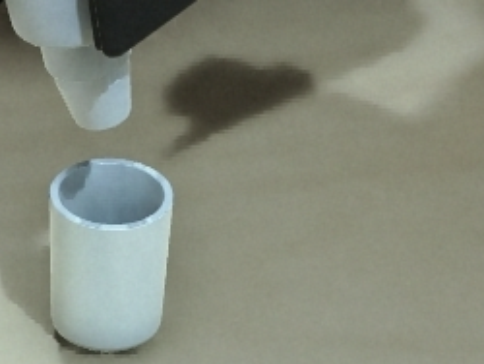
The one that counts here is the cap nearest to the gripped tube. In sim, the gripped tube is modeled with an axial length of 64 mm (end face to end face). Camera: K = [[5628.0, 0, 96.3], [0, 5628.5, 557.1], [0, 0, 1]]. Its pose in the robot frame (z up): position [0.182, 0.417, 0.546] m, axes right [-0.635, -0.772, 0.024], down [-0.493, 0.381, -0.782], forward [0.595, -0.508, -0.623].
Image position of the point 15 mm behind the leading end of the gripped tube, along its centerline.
(77, 14)
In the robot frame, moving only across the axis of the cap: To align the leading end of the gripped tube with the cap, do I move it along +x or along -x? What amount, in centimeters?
+x, 0.10 cm
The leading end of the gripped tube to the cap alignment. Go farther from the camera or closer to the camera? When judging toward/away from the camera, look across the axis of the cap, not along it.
Farther
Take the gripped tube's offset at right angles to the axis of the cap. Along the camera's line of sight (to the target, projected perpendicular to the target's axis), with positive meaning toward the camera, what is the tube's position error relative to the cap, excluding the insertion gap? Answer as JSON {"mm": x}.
{"mm": 2.3}
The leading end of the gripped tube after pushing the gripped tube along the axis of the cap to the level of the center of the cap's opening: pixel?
(101, 204)
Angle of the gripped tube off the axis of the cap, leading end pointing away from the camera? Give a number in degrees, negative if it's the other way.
+1
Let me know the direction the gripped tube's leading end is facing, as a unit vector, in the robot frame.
[-0.13, -0.19, -0.97]
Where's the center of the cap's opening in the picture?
(111, 193)
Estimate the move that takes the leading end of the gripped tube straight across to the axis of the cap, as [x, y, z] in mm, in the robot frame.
[1.0, -2.4, 0.0]
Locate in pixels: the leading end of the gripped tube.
(103, 116)
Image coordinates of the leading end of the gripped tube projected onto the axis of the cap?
(113, 106)
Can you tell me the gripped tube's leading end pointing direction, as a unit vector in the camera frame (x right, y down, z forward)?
[0.21, 0.75, 0.63]
